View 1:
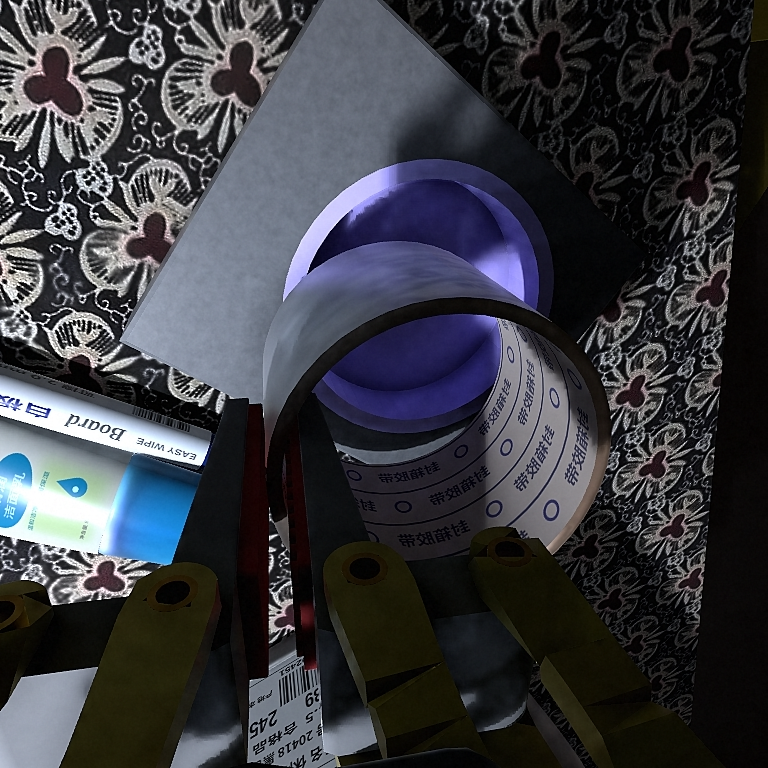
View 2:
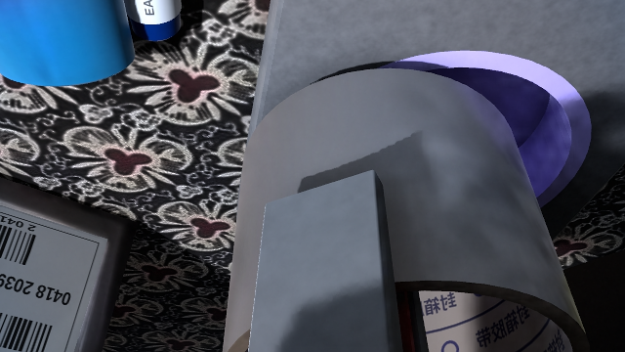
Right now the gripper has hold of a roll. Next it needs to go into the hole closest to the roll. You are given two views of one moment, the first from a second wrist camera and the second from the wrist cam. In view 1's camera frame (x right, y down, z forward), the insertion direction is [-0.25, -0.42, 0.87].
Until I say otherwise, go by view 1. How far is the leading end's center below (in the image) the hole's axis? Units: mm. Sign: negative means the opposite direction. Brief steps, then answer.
Leading end at [391, 366], hole at [425, 310]
Gap along the axis ≈ 8.4 mm
Pushed straight in, it lands at [384, 356]
Its miss has a component of 42.3 px down in the image
Scale that way ≈ 2.89 px/mm
Offset = 42.3 / 2.89 = 14.6 mm
Final answer: 14.6
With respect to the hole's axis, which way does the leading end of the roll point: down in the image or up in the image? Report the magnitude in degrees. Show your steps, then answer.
Leading end at [391, 366]
50 mm back along its center line: [432, 447]
If it were straight, that would be at [445, 449]
The difference has a component of 3.0 px up in the image
At about 3.58 px/mm, that's 3.0 / 3.58 = 0.8 mm
Its rear end leans asin(0.8 / 50) = 1° that way, so its leading end points down in the image
Final answer: down, 1 degree
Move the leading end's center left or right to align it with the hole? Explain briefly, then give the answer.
Leading end at [391, 366], hole at [425, 310]
Gap along the axis ≈ 8.4 mm
Pushed straight in, it lands at [384, 356]
Its miss has a component of 40.4 px left
Scale that way ≈ 2.97 px/mm
Offset = 40.4 / 2.97 = 13.6 mm
Final answer: right
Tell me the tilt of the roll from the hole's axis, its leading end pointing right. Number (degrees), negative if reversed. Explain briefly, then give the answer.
Leading end at [391, 366]
50 mm back along its center line: [432, 447]
If it were straight, that would be at [445, 449]
The difference has a component of 12.9 px left
At about 4.02 px/mm, that's 12.9 / 4.02 = 3.2 mm
Its rear end leans asin(3.2 / 50) = 4° that way, so its leading end points right
Final answer: 4
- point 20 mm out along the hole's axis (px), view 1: [446, 331]
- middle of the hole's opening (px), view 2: [435, 166]
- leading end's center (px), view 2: [378, 176]
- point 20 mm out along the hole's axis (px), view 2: [446, 220]
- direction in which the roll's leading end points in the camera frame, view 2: [-0.01, -0.74, 0.68]
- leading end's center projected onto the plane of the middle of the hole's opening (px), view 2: [375, 155]
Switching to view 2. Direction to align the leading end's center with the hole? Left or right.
right
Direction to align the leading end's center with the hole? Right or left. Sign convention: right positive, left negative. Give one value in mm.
17.3
